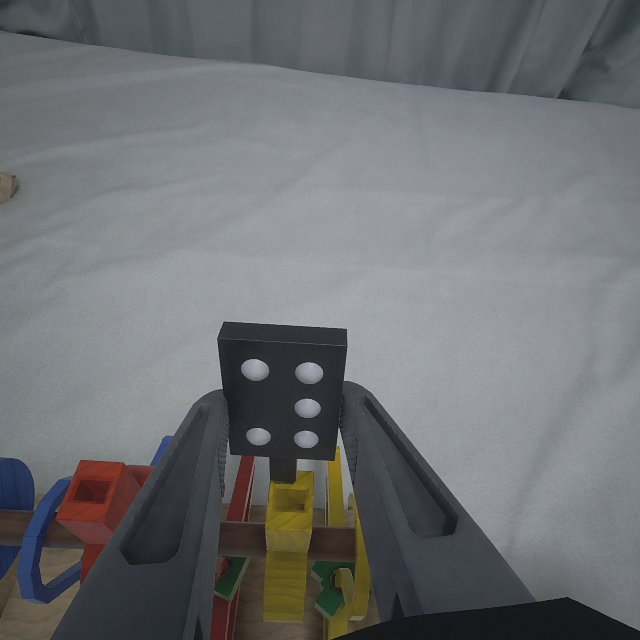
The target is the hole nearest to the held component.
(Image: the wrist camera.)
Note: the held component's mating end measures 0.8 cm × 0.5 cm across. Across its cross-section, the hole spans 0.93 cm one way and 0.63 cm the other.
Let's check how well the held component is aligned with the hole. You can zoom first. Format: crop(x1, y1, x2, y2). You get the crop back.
crop(210, 380, 360, 530)
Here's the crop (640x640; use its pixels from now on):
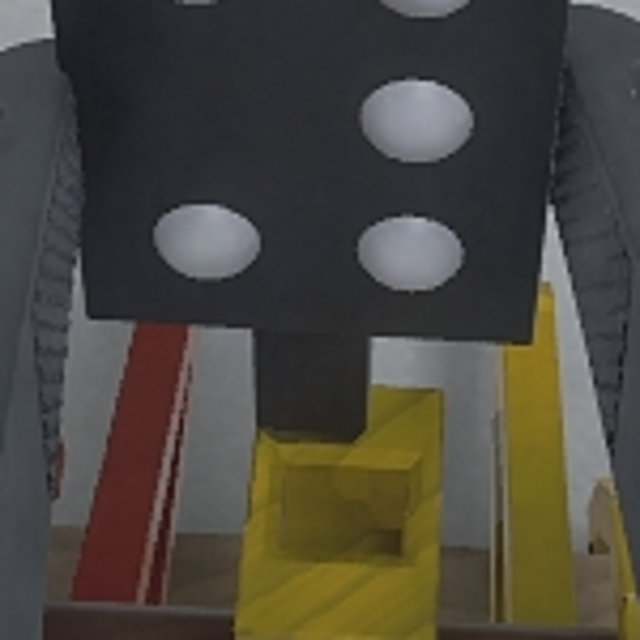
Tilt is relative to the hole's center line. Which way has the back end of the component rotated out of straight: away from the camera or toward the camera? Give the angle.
Away from the camera, 14°
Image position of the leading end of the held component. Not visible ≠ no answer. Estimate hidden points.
(314, 425)
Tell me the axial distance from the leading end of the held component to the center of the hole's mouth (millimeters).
2.4 mm
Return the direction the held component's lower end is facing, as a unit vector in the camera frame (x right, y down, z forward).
[-0.05, 0.82, 0.57]
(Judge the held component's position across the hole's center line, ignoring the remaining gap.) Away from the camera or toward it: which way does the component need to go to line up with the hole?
toward
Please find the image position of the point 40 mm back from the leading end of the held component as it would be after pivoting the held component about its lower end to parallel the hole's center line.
(318, 156)
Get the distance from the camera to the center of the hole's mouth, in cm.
14.1 cm
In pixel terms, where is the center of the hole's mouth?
(344, 504)
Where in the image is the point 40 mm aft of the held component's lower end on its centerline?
(314, 25)
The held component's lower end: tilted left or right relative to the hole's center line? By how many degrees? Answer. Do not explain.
right, 1 deg
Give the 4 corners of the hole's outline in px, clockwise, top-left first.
(279, 451), (416, 459), (411, 559), (269, 551)
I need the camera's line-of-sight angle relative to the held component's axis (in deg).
34 deg
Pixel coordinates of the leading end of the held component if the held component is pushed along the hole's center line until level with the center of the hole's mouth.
(314, 438)
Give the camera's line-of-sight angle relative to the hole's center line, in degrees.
19 deg
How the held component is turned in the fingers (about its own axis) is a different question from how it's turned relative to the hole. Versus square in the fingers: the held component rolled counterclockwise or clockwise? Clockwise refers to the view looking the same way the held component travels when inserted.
clockwise
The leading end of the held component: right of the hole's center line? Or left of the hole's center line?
left
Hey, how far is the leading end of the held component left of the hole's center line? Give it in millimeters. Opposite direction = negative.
2.4
